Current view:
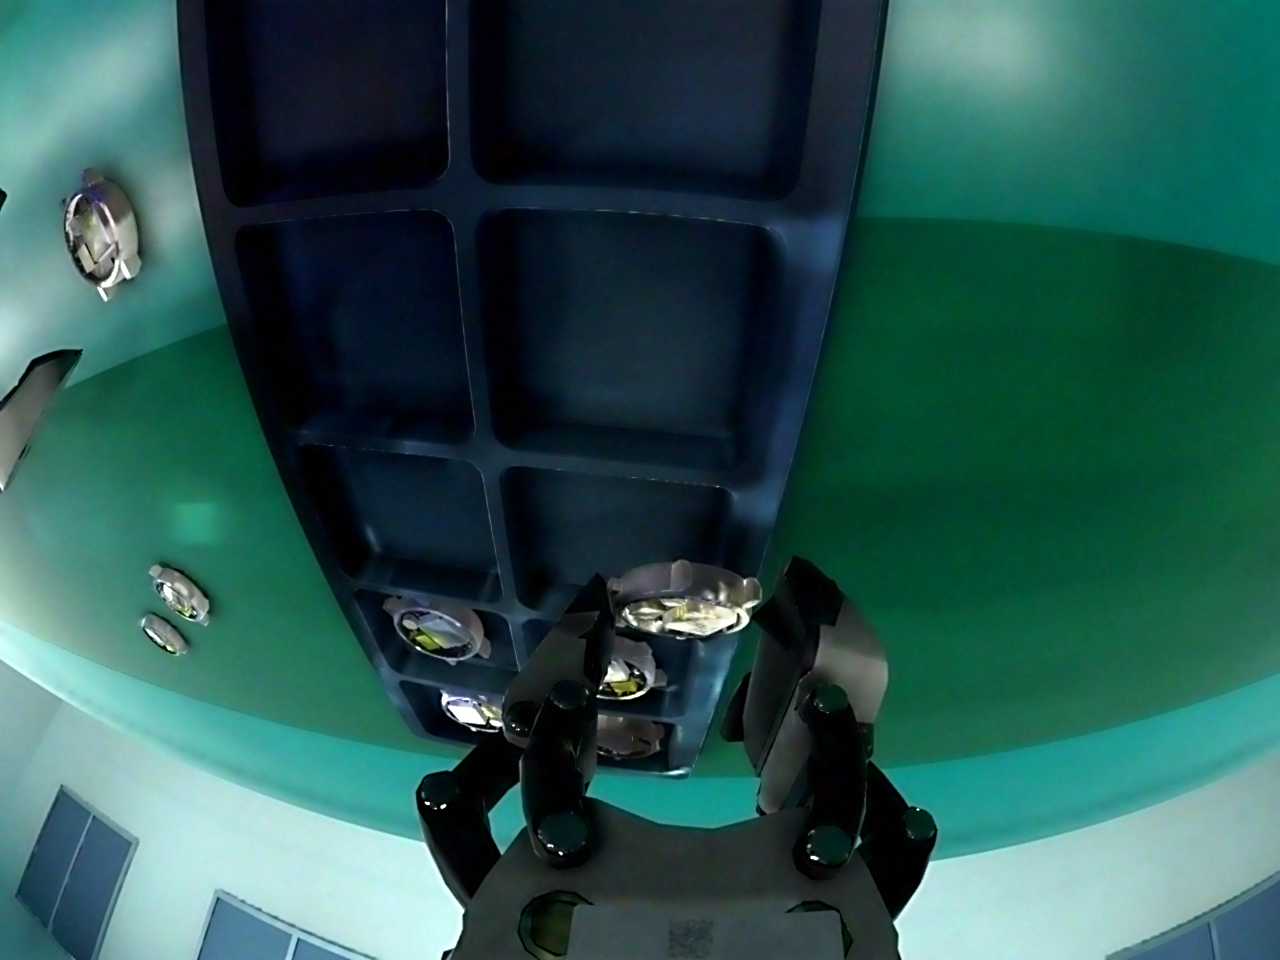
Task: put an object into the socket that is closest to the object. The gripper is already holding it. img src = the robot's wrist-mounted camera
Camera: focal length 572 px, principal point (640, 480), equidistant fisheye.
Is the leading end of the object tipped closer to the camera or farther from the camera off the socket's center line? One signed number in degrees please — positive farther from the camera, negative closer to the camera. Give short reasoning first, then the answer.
If it were straight, the object would be seen about 50° from end-on
It's seen about 68° from end-on
Its back end leans 68 - 50 = 18° farther from the camera, so its leading end points closer to the camera
Answer: -18

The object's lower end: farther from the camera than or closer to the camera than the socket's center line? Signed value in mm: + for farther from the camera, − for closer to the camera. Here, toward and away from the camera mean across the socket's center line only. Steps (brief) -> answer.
Leading end at (684, 585), socket at (614, 558)
Gap along the axis ≈ 9.8 mm
Pushed straight in, it lands at (686, 559)
Its miss has a component of 7.3 px closer to the camera
Scale that way ≈ 2.33 px/mm
Offset = 7.3 / 2.33 = 3.1 mm
Answer: -3.1

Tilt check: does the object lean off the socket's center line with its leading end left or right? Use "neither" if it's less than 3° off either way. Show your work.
Leading end at (684, 585)
10 mm back along its center line: (682, 619)
If it were straight, that would be at (682, 614)
The difference has a component of 1.1 px right
At about 3.75 px/mm, that's 1.1 / 3.75 = 0.3 mm
Its back end leans asin(0.3 / 10) = 2° that way, so its leading end points left
Answer: neither
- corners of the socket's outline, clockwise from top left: (498, 464), (740, 489), (707, 630), (519, 608)
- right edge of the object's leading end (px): (748, 590)
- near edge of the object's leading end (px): (692, 559)
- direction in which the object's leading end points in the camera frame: [0.09, -0.85, 0.53]
